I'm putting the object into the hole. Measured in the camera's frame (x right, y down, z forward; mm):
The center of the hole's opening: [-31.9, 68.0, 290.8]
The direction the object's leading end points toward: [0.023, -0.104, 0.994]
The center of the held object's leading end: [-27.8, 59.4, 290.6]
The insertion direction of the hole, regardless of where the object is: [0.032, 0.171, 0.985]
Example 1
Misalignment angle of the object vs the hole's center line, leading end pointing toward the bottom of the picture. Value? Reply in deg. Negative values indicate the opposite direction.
-15.8
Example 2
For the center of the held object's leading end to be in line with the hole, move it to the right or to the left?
Left
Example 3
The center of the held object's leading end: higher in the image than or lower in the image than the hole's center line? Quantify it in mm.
Higher, 8.4 mm
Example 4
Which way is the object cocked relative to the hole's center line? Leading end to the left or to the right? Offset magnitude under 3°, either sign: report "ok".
ok
